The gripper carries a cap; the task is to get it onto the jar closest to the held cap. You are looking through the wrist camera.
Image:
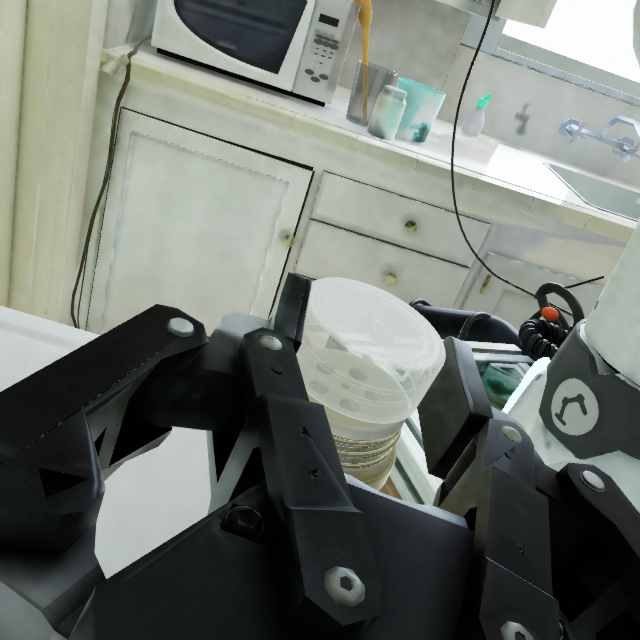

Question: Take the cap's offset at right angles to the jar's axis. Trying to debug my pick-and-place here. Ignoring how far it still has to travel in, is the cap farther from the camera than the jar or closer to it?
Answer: Farther
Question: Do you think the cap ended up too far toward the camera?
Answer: No
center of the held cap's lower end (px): (350, 369)
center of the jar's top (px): (345, 385)
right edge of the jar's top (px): (409, 410)
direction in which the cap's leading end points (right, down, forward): [-0.38, 0.79, 0.48]
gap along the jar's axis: 5 mm
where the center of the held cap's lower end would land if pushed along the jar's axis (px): (345, 381)
